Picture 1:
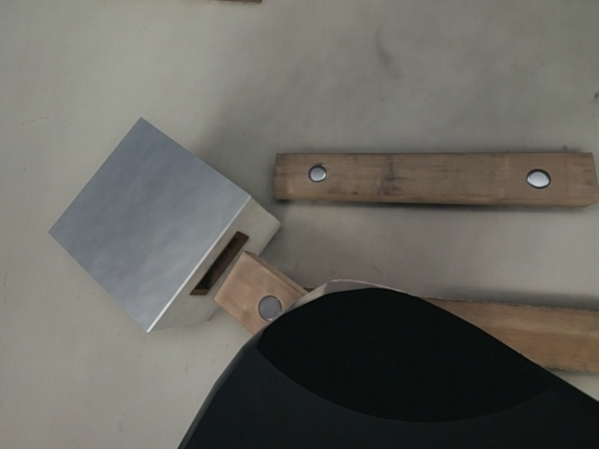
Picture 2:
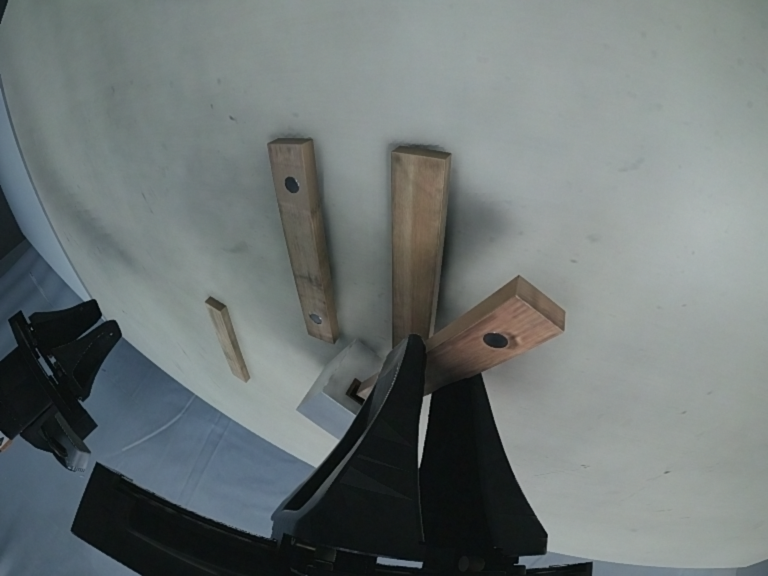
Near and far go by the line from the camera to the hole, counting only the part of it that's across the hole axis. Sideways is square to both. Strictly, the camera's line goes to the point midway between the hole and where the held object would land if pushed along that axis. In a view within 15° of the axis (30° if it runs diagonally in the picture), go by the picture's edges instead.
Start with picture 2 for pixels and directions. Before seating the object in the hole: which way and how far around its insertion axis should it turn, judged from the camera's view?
clockwise 5°
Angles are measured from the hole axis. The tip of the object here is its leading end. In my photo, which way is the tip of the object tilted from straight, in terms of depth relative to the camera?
Away from the camera
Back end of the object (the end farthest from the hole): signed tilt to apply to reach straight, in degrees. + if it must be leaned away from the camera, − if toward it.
5°
